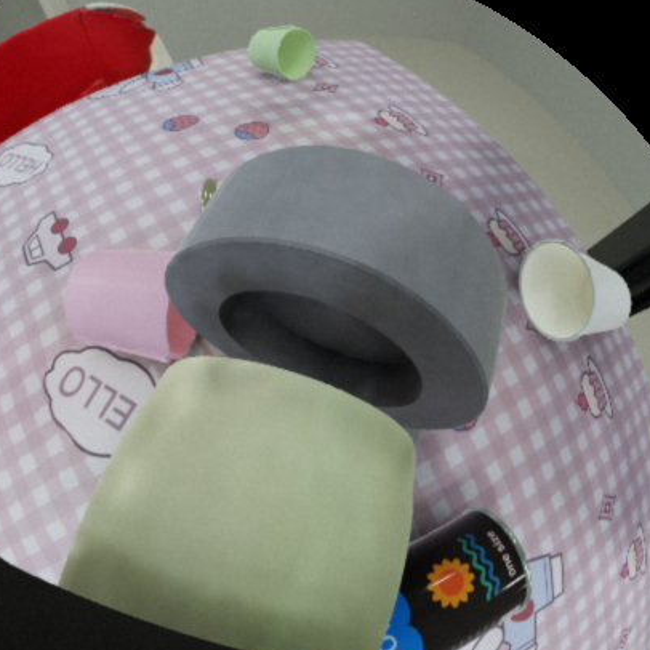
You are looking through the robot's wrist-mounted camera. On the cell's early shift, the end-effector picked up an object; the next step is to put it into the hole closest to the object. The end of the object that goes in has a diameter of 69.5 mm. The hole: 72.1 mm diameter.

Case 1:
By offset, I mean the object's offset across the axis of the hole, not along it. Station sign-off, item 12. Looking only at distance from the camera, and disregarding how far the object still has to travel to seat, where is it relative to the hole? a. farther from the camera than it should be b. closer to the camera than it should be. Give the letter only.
b
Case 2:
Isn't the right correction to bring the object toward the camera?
No
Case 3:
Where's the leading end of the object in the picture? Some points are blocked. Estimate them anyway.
[292, 409]
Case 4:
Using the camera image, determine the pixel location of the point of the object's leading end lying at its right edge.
[405, 451]
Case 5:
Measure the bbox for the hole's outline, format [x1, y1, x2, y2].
[218, 290, 422, 407]
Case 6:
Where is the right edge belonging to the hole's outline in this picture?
[413, 402]
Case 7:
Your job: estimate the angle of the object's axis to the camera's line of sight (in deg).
78 deg
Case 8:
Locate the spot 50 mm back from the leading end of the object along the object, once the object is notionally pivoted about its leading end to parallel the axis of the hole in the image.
[207, 597]
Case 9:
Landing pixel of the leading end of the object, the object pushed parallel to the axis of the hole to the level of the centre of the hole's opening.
[331, 318]
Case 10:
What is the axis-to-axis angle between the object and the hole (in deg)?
5 deg
